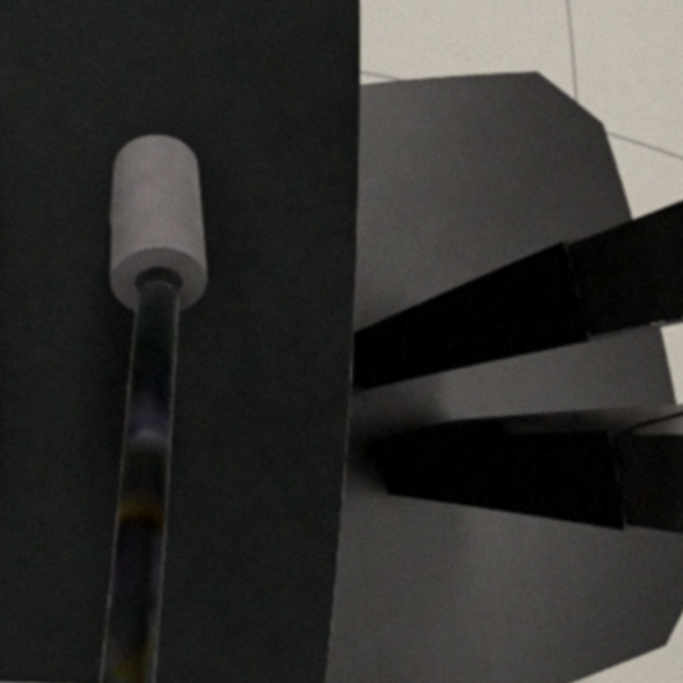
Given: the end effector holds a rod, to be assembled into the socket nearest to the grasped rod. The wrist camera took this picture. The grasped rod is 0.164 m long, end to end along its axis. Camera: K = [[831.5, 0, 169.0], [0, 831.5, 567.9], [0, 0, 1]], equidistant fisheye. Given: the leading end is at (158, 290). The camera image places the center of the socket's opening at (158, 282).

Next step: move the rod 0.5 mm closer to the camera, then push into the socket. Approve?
No. Tilt the rod's rear end 4 degrees right and 3 degrees closer to the camera, pivoting on its leading end. Then make that move, and push it straight in.
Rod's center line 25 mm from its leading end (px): (150, 396)
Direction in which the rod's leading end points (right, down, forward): [0.05, -0.91, 0.40]
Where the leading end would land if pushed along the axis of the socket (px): (158, 284)
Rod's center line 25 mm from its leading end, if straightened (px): (161, 391)
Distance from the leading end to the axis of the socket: 0.5 mm
